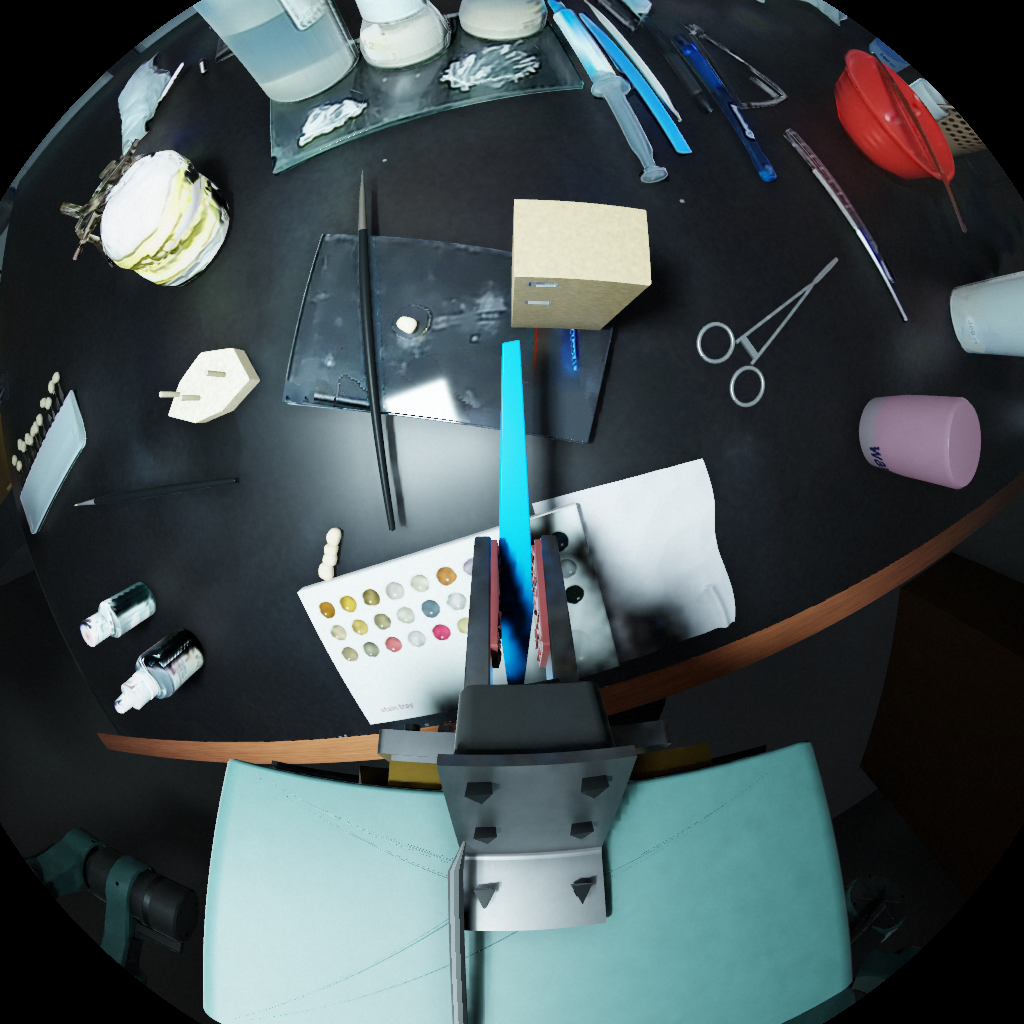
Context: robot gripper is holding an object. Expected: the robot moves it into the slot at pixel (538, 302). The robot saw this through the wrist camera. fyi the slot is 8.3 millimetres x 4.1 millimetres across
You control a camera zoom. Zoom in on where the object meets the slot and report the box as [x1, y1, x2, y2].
[420, 250, 610, 440]
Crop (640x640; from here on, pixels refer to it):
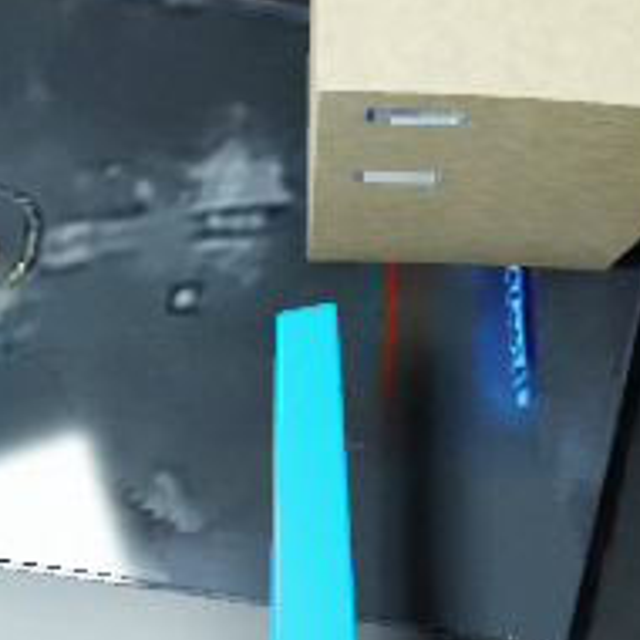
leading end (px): (306, 305)
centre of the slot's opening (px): (398, 177)
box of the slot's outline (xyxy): [355, 171, 440, 183]
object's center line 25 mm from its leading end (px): (311, 549)
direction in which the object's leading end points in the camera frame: [-0.02, -0.98, -0.22]
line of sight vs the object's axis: 79°
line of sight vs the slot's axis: 74°
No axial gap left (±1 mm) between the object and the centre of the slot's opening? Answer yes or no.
no
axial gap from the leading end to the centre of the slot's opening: 13.3 mm
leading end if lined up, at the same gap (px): (398, 302)
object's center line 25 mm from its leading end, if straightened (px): (306, 549)
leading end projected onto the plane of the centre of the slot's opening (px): (307, 180)
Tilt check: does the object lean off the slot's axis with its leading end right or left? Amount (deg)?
left, 1°
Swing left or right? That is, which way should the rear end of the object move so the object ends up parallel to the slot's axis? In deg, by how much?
left, 1°
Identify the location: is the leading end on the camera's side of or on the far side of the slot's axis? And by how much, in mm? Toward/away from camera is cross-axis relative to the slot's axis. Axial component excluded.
far side, 1.5 mm
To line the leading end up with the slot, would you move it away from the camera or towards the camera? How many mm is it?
towards, 1.5 mm
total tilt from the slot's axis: 1°
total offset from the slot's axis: 9.2 mm
